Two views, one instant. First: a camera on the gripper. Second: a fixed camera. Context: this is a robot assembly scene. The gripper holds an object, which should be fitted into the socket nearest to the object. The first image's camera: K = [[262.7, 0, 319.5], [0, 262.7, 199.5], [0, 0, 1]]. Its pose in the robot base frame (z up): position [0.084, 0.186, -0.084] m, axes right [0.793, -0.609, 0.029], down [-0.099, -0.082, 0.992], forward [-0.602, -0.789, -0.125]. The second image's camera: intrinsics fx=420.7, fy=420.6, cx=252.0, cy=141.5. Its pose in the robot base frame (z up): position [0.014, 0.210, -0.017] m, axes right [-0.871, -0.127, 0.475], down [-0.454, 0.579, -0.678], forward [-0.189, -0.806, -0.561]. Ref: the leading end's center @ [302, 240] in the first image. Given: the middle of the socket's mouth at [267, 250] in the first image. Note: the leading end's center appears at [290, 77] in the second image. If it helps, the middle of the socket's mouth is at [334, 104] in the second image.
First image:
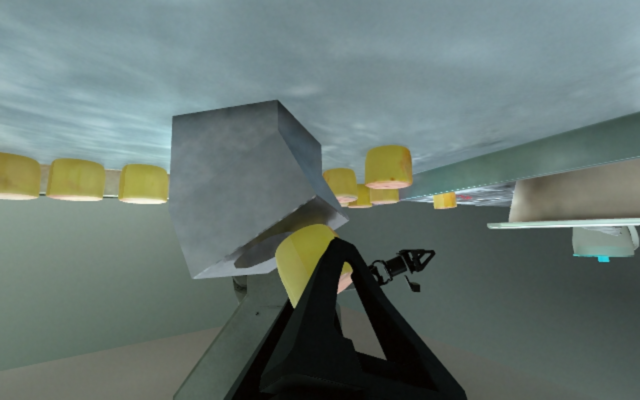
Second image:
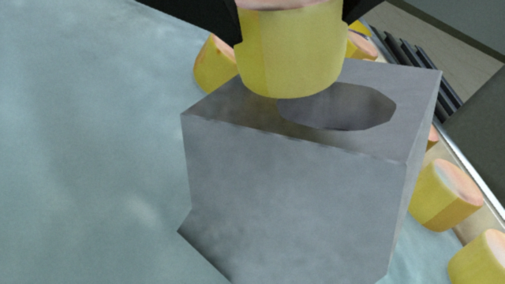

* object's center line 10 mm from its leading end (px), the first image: [309, 255]
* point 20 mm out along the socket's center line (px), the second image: [339, 46]
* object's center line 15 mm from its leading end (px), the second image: [288, 38]
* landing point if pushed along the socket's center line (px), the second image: [290, 88]
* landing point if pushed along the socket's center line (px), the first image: [298, 233]
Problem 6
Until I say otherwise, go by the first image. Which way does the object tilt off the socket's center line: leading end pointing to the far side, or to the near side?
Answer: far side
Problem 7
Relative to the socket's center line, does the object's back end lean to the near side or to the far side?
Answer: near side
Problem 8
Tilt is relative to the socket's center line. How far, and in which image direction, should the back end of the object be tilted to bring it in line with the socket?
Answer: 2° to the right
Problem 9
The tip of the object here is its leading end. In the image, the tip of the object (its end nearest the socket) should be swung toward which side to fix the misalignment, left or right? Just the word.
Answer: left
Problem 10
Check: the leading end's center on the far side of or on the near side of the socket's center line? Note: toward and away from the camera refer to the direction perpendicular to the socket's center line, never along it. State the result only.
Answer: near side
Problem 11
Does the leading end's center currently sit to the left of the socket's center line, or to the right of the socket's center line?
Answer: right
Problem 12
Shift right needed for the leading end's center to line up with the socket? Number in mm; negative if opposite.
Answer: -20.0
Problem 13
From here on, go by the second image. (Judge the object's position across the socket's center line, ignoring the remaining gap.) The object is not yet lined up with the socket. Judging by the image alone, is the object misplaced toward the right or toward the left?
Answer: Toward the left
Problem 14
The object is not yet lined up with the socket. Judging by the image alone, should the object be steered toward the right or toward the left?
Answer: Toward the right
